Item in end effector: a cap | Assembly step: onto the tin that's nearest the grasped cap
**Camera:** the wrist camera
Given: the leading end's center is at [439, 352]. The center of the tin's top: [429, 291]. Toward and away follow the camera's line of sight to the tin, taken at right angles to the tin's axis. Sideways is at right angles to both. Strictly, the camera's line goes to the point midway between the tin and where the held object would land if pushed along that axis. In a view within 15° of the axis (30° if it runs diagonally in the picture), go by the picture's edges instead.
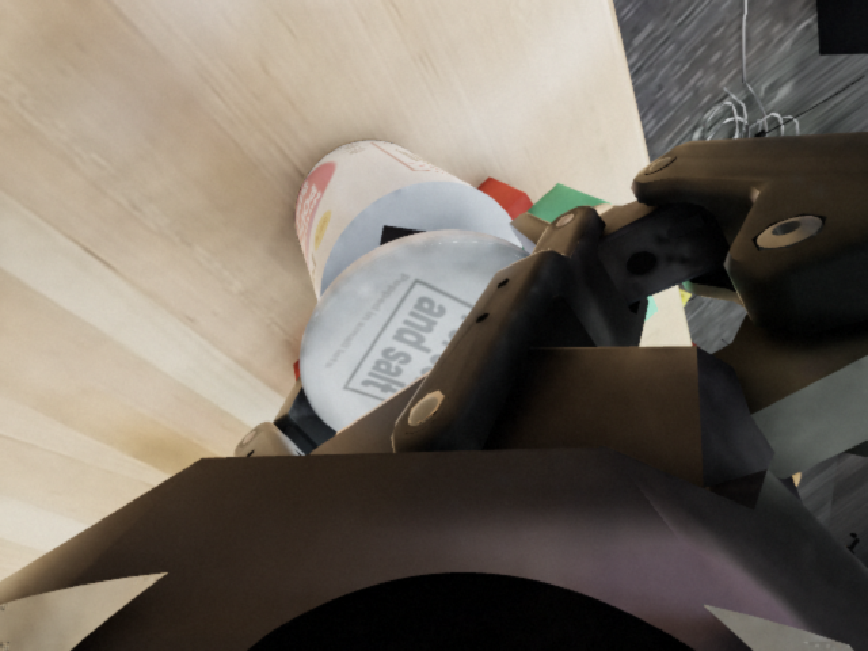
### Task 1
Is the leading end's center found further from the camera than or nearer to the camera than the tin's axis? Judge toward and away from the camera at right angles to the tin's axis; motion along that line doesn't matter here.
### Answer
Further

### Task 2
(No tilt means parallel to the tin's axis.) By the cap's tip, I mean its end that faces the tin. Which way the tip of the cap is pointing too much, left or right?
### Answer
It points too much to the right.

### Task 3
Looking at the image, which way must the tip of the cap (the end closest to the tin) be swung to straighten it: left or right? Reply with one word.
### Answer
left

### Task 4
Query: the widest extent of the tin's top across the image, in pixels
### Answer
217 px

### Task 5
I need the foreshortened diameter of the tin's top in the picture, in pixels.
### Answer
183 px

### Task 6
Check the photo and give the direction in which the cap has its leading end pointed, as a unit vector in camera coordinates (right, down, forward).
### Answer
[-0.18, -0.55, 0.81]

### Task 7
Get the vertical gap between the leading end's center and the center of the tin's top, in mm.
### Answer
27.1 mm

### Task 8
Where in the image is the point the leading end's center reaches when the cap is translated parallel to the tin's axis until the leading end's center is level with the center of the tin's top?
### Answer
[411, 311]
